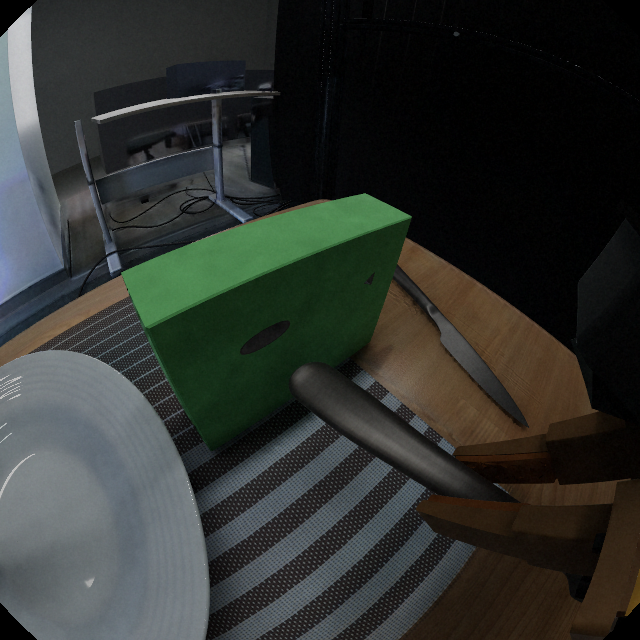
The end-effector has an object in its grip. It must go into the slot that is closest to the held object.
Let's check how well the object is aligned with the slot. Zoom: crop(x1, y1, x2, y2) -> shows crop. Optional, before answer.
crop(180, 240, 490, 550)
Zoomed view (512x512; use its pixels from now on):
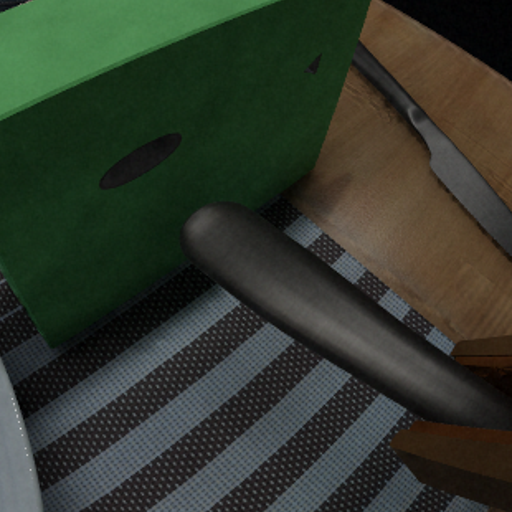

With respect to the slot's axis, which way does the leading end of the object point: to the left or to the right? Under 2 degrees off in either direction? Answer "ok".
left

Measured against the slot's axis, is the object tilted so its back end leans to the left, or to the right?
right

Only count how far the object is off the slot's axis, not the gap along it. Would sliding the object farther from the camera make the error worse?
Yes

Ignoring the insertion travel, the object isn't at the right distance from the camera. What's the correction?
Bring it closer to the camera.

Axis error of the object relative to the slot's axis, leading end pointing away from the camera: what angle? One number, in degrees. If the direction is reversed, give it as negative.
5.2
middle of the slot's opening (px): [142, 160]
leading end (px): [194, 213]
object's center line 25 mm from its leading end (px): [276, 276]
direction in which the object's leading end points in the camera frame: [-0.72, -0.46, 0.52]
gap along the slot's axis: 16.8 mm
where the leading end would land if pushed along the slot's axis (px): [151, 169]
